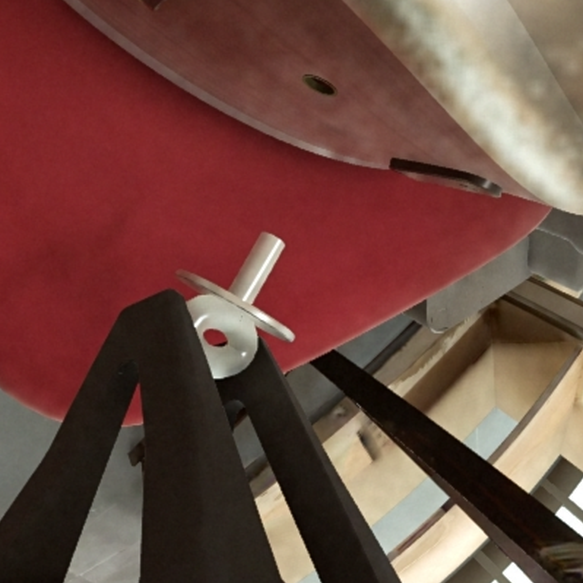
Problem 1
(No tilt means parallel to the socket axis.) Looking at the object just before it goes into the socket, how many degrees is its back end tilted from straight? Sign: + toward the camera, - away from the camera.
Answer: +14°

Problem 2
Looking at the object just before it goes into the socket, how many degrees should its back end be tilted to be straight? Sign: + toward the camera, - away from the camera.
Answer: -14°

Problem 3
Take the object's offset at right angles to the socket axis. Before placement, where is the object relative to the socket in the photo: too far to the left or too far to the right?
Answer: It's too far to the right.

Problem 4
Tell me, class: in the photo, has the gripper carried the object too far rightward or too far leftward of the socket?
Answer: It has carried it too far rightward.

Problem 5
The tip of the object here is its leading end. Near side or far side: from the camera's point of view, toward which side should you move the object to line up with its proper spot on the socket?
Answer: Near side

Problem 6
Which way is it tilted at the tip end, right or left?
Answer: right

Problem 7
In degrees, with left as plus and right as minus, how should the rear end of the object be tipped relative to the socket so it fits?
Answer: -3°
